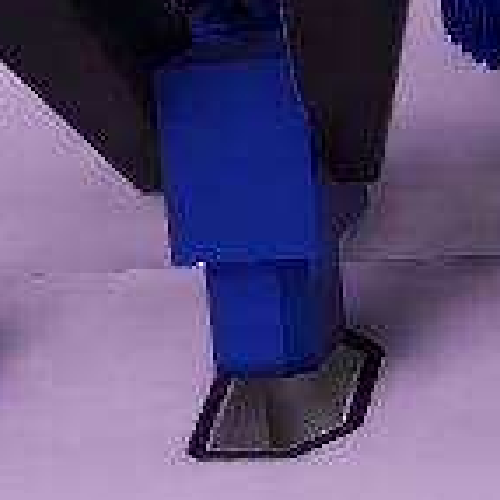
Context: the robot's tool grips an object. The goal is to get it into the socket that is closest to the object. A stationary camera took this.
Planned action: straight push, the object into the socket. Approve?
No. Swing the object's top 3.2° left and 14.8° to the near side, pivoting on its leading end. Then slide it straight in.
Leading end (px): (285,353)
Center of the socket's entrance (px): (290,389)
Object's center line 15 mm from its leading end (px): (268,177)
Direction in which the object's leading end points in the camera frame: [0.11, 0.98, 0.18]
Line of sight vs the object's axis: 76.9°
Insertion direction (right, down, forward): [0.17, 0.89, 0.42]
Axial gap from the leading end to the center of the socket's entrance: 3.4 mm
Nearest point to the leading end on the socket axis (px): (285,354)
